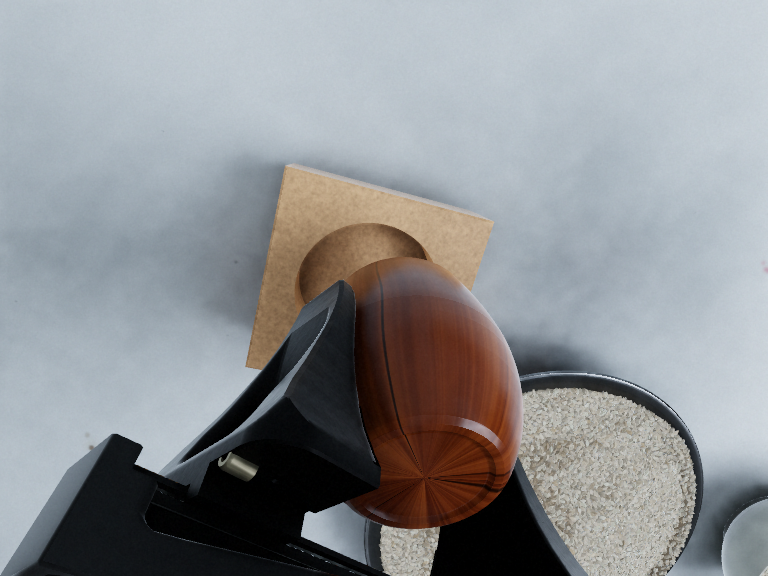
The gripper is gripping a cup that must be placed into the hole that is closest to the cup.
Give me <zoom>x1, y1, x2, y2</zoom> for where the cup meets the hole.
<zoom>150, 90, 600, 540</zoom>
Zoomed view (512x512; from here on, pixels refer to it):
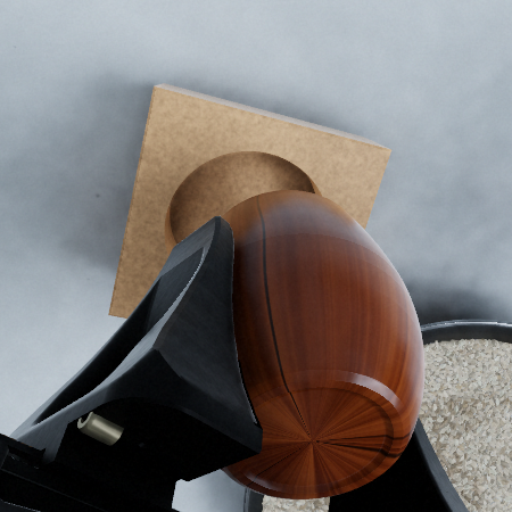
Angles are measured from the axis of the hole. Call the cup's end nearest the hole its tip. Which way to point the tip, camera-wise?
Away from the camera.
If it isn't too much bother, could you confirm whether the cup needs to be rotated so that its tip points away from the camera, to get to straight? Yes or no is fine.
Yes
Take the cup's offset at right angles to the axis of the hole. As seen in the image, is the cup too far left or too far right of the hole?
Too far right
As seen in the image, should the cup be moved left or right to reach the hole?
Left
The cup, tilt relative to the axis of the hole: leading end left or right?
right
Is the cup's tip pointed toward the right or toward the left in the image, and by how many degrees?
Toward the right, 5°
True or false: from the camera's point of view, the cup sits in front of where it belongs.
False
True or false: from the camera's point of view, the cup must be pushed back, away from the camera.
False
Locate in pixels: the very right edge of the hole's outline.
[327, 211]
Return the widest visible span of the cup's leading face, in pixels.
163
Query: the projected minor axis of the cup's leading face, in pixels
134
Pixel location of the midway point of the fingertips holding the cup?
[295, 313]
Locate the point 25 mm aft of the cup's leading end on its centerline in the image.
[290, 301]
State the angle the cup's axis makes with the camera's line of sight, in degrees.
34
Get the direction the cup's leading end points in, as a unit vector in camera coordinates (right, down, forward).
[-0.06, -0.50, 0.87]
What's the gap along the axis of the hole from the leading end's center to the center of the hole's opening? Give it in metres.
0.0325 m
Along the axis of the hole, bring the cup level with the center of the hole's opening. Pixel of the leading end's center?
[274, 235]
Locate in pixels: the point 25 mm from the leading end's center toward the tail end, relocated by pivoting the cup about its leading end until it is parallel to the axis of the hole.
[293, 288]
